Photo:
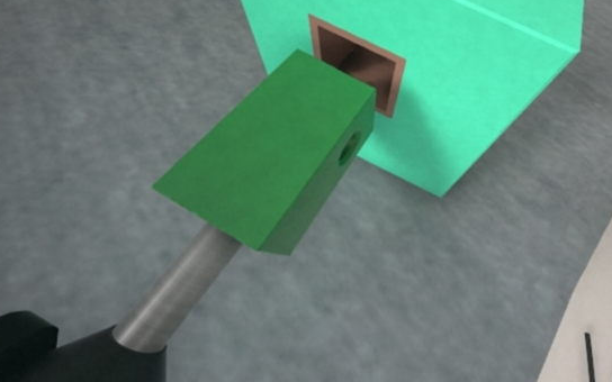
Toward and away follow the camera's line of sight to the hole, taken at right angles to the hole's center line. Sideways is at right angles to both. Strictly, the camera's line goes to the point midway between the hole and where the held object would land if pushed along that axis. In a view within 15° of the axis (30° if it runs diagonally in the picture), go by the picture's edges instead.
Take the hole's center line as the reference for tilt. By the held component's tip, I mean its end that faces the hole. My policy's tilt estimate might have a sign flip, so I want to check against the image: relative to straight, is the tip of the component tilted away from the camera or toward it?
The tip is tilted toward the camera.

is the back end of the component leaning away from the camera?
yes

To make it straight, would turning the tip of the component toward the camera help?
No
